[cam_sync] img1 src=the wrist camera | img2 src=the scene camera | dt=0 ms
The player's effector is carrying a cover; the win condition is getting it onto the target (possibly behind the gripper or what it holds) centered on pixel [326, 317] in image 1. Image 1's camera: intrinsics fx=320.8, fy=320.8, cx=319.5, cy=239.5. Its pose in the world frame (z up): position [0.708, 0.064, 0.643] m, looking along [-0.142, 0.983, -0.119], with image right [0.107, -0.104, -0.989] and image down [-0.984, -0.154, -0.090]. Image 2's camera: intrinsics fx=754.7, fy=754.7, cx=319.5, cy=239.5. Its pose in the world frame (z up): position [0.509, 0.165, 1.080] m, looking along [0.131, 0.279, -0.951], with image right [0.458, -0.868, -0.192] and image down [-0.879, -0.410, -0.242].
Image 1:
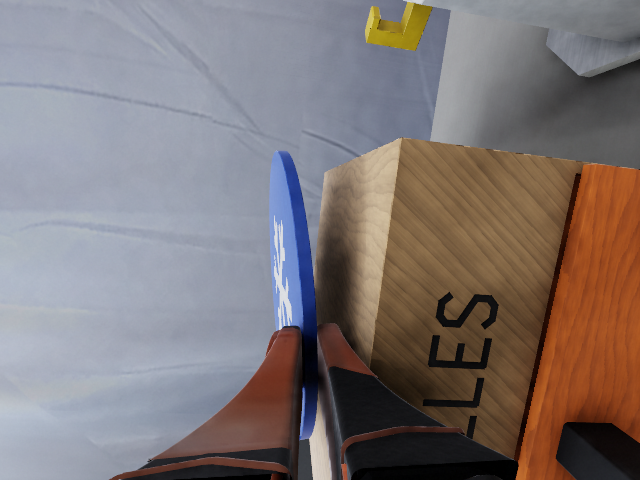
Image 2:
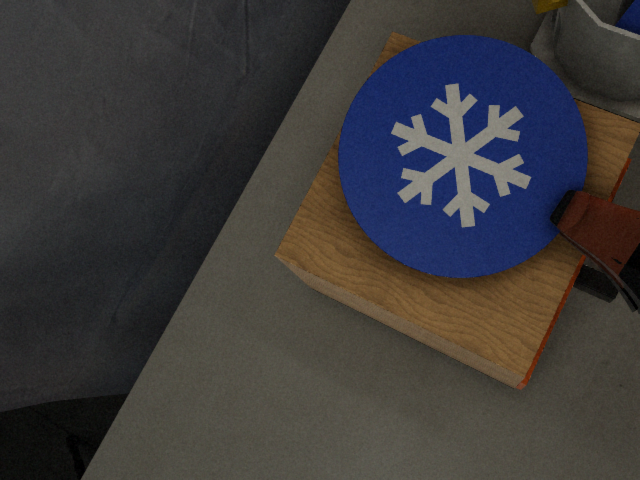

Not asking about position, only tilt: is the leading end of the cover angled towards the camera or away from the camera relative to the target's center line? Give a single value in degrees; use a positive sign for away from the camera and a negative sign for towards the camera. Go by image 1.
4
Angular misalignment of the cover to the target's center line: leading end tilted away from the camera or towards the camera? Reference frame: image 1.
away
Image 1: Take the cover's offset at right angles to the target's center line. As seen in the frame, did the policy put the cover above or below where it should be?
Above
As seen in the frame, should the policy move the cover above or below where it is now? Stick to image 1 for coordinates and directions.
Below
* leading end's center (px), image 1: (289, 286)
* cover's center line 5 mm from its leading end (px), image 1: (280, 287)
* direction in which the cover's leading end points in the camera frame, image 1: [0.97, -0.06, 0.22]
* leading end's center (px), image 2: (459, 156)
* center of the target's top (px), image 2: (453, 191)
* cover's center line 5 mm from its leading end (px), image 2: (460, 154)
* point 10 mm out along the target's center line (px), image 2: (453, 186)
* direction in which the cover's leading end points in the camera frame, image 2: [0.14, 0.07, 0.99]
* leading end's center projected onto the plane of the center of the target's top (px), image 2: (460, 168)
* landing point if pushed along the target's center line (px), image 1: (328, 289)
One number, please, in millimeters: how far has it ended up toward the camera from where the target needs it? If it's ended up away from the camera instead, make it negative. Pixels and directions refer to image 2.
-15.1 mm
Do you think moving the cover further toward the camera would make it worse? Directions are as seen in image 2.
No
